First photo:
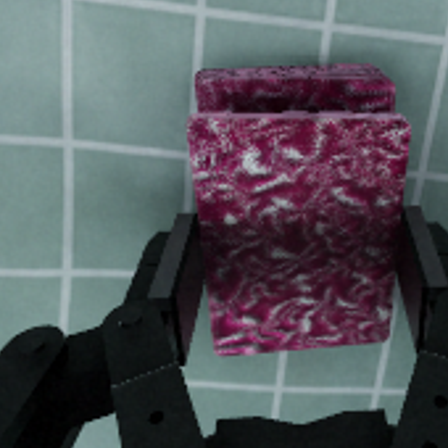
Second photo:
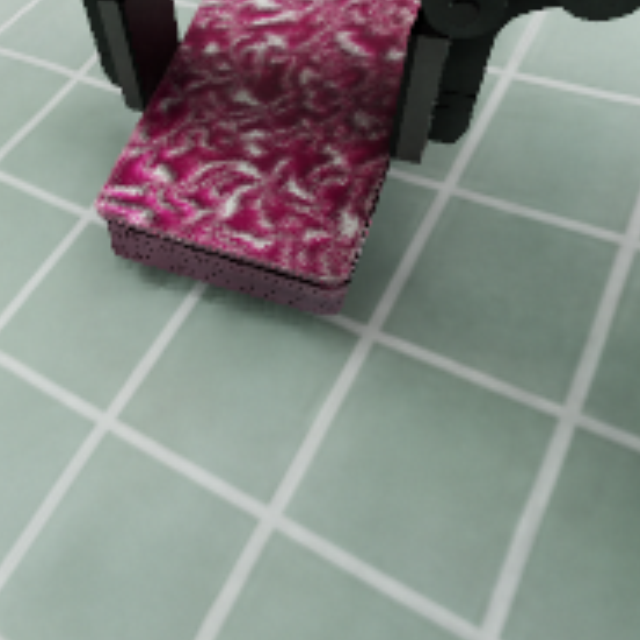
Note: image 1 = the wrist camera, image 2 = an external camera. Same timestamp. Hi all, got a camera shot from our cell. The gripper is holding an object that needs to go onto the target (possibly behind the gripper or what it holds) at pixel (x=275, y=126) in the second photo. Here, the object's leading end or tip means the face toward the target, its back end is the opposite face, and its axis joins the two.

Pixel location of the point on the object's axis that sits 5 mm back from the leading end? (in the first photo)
(300,250)
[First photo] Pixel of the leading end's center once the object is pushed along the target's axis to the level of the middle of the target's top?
(300,219)
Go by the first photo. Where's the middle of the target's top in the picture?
(299,212)
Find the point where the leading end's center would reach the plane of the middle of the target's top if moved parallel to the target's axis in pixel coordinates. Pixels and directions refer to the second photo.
(273,134)
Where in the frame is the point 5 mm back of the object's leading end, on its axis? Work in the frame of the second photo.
(273,86)
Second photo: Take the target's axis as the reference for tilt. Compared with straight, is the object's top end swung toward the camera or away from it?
The top end is swung toward the camera.
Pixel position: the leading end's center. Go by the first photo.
(300,239)
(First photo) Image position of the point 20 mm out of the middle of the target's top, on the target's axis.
(299,247)
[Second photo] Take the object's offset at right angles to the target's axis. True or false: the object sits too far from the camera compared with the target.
False
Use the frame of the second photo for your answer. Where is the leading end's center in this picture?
(274,100)
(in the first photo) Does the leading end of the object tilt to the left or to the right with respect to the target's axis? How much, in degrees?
0 deg
